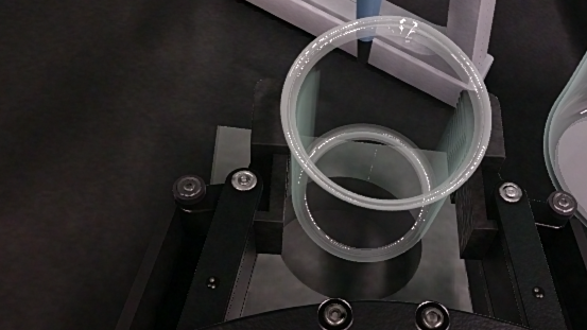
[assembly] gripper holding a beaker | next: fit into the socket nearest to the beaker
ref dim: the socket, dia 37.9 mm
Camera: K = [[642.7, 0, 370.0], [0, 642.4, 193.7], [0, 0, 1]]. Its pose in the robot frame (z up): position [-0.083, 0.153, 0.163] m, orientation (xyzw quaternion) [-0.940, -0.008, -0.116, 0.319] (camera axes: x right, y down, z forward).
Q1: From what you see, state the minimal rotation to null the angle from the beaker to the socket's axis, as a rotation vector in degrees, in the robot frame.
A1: [-18, 8, 0]
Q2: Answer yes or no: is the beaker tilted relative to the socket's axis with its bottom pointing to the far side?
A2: Yes
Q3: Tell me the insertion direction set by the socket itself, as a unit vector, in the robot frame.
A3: [0.00, 0.00, -1.00]
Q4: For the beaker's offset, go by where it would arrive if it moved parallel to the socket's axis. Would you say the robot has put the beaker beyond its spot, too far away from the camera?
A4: Yes
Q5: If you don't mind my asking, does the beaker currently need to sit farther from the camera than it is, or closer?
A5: closer
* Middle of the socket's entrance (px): (350, 235)
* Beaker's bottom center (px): (364, 193)
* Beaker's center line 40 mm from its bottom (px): (383, 125)
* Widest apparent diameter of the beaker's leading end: 143 px
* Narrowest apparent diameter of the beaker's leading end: 134 px
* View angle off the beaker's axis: 20°
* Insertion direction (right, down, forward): [-0.22, 0.60, 0.77]
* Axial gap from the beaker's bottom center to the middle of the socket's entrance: 8.2 mm
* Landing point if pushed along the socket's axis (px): (357, 212)
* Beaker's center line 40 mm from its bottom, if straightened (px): (406, 75)
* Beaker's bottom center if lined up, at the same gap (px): (356, 216)
